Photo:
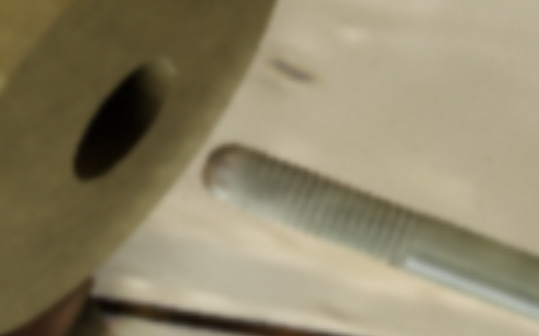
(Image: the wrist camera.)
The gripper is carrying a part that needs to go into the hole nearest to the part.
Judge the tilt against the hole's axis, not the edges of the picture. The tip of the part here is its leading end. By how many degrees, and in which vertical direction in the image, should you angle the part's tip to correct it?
12.4° up
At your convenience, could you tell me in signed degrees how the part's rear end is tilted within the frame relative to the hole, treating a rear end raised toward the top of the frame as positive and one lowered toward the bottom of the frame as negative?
+12.4°
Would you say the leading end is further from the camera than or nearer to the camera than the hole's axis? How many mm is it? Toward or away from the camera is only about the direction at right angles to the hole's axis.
3.9 mm further
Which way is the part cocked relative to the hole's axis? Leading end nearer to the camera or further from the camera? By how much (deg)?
7.8° nearer
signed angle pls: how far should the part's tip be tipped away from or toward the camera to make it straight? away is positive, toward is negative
+7.8°
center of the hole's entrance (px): [124, 119]
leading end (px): [206, 163]
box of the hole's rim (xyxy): [73, 58, 173, 180]
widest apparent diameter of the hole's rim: 150 px
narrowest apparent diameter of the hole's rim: 53 px
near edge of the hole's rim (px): [101, 104]
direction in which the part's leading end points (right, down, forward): [-0.92, -0.37, -0.10]
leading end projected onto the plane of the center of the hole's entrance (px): [145, 123]
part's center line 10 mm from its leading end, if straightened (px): [320, 238]
